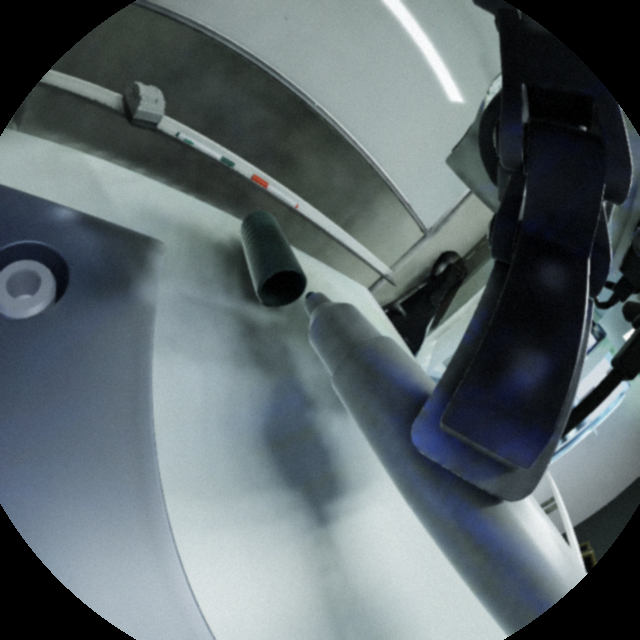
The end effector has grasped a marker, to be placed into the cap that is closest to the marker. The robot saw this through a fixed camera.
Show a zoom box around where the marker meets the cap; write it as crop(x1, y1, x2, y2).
crop(200, 220, 370, 390)
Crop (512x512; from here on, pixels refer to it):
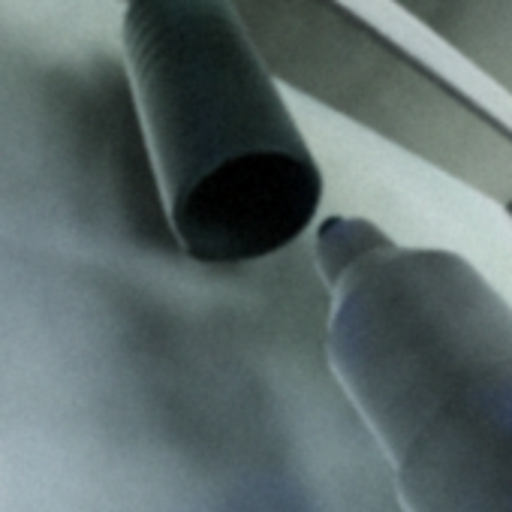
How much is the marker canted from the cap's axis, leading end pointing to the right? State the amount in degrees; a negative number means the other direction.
-7
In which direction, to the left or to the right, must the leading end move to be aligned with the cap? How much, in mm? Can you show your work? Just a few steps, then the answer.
Leading end at [329, 225], cap at [250, 208]
Gap along the axis ≈ 8.2 mm
Pushed straight in, it lands at [303, 173]
Its miss has a component of 61.8 px to the right
Scale that way ≈ 9.29 px/mm
Offset = 61.8 / 9.29 = 6.7 mm
Final answer: 6.7 mm left
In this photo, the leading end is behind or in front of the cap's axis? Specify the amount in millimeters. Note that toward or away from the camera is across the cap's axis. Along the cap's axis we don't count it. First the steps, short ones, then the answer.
Leading end at [329, 225], cap at [250, 208]
Gap along the axis ≈ 8.2 mm
Pushed straight in, it lands at [303, 173]
Its miss has a component of 9.6 px toward the viewer
Scale that way ≈ 6.52 px/mm
Offset = 9.6 / 6.52 = 1.5 mm
Final answer: 1.5 mm in front
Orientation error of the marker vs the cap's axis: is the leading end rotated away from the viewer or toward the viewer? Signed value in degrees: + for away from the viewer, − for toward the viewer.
9
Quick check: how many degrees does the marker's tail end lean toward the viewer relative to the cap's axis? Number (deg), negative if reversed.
9
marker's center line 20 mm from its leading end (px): [429, 352]
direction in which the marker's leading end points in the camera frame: [-0.44, -0.59, 0.68]
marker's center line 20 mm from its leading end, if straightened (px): [408, 385]
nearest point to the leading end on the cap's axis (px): [272, 261]
